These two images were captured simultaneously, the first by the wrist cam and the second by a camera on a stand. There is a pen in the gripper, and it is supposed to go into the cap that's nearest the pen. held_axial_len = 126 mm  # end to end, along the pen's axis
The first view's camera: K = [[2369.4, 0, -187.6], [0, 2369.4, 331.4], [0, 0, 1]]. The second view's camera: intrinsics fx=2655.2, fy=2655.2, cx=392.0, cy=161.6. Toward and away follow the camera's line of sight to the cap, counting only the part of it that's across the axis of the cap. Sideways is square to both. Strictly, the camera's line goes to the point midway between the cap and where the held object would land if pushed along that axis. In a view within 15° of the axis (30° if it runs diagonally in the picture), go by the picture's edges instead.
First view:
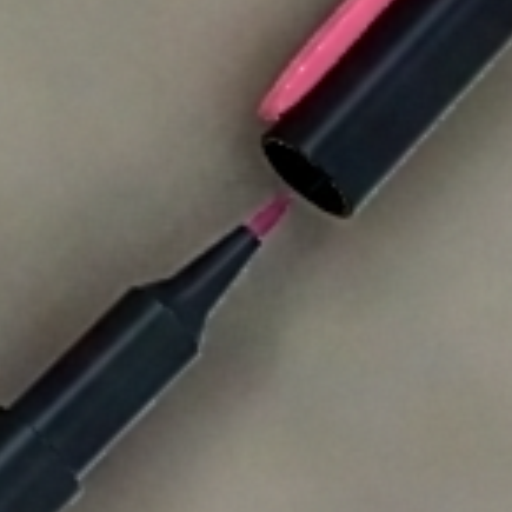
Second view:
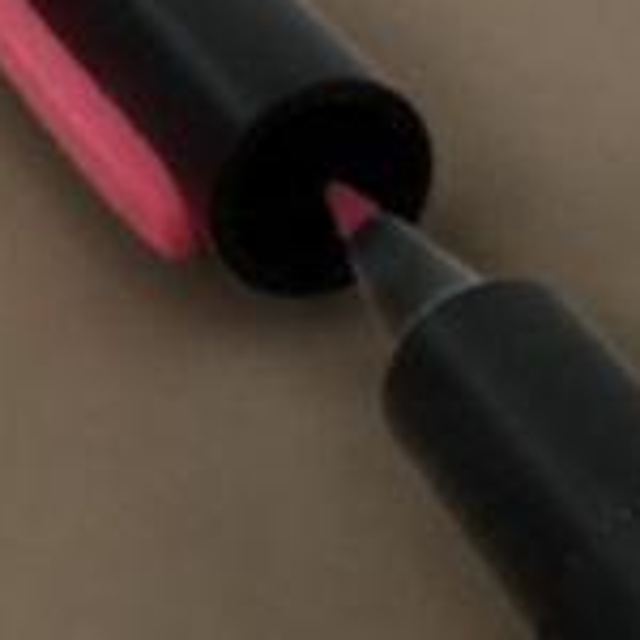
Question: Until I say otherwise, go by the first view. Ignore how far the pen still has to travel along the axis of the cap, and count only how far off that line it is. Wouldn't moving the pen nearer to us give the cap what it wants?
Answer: No
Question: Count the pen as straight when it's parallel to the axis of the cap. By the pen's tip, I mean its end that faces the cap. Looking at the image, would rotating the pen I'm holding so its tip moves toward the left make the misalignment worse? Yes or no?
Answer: No
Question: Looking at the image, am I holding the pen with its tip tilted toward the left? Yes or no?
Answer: No
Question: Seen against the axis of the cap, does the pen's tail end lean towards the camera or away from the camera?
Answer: towards
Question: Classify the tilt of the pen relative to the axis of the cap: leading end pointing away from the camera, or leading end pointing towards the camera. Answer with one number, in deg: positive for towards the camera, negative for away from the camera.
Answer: -3
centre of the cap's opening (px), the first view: [304, 177]
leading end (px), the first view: [290, 195]
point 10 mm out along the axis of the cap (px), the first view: [227, 260]
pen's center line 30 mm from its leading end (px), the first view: [46, 438]
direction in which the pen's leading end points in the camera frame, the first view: [0.71, -0.69, 0.14]
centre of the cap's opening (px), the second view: [324, 192]
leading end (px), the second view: [332, 187]
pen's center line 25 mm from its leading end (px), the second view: [597, 514]
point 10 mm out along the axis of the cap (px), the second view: [426, 307]
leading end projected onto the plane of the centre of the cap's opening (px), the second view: [307, 159]
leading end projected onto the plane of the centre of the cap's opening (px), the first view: [310, 173]
